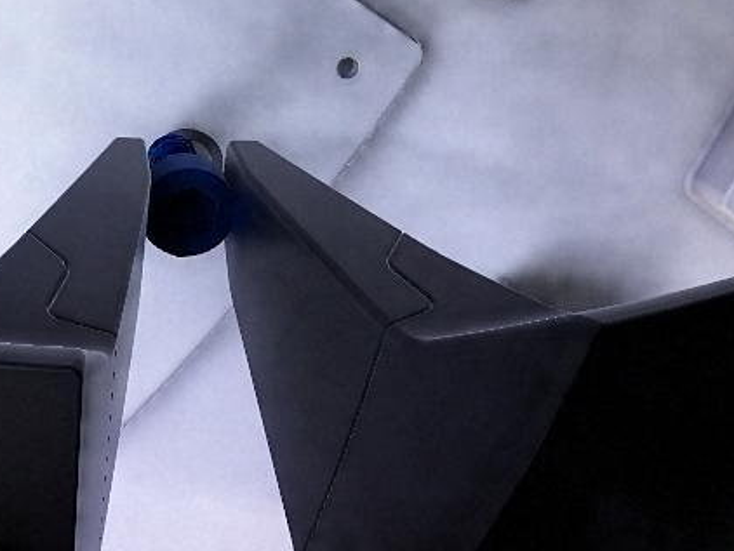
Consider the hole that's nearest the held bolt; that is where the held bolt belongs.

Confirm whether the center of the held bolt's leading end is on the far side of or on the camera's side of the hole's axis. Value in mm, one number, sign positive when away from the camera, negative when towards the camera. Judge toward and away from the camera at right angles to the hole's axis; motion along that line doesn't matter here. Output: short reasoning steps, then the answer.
Leading end at (170, 156), hole at (186, 163)
Gap along the axis ≈ 5.1 mm
Pushed straight in, it lands at (172, 148)
Its miss has a component of 14.5 px towards the camera
Scale that way ≈ 5.51 px/mm
Offset = 14.5 / 5.51 = 2.6 mm
So: -2.6
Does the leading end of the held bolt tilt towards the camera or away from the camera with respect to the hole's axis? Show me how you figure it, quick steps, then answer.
Leading end at (170, 156)
20 mm back along its center line: (182, 194)
If it were straight, that would be at (165, 198)
The difference has a component of 5.7 px towards the camera
At about 6.59 px/mm, that's 5.7 / 6.59 = 0.9 mm
Its back end leans asin(0.9 / 20) = 3° that way, so its leading end points away from the camera
So: away
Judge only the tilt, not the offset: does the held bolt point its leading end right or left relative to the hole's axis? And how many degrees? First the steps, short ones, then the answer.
Leading end at (170, 156)
20 mm back along its center line: (182, 194)
If it were straight, that would be at (165, 198)
The difference has a component of 16.3 px right
At about 7.17 px/mm, that's 16.3 / 7.17 = 2.3 mm
Its back end leans asin(2.3 / 20) = 7° that way, so its leading end points left
So: left, 7°
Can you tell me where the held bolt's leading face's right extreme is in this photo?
(195, 158)
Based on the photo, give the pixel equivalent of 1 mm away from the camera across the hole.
5.5
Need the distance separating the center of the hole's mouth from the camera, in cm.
13.6 cm
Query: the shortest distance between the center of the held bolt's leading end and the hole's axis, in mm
3.7 mm
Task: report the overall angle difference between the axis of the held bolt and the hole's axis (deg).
7°
